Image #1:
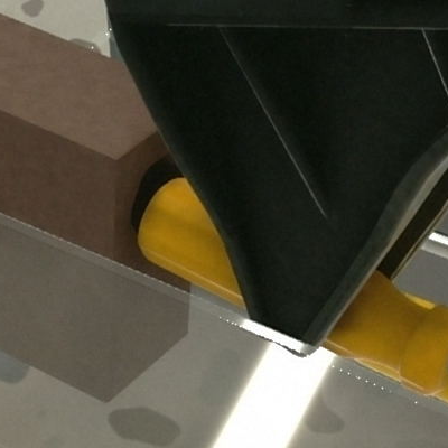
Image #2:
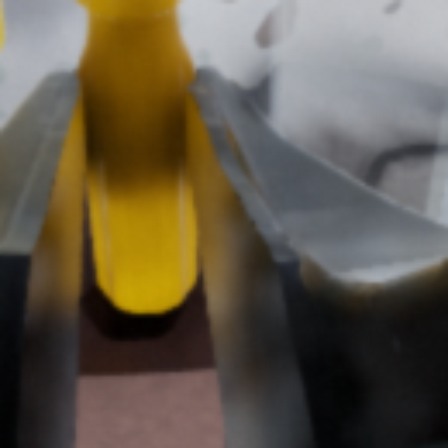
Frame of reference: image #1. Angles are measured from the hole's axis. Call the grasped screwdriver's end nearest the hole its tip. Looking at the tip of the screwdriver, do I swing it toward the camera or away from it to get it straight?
Away

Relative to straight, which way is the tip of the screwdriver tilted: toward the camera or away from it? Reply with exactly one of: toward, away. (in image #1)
toward

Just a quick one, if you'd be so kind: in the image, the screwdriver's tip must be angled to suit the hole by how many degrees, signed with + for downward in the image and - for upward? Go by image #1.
+2°

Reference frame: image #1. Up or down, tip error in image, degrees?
Up 2°

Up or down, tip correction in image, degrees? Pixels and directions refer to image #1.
Down 2°

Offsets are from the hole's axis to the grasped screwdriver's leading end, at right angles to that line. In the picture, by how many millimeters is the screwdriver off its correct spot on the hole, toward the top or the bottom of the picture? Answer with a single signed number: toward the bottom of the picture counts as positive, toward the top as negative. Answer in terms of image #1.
+3.5 mm
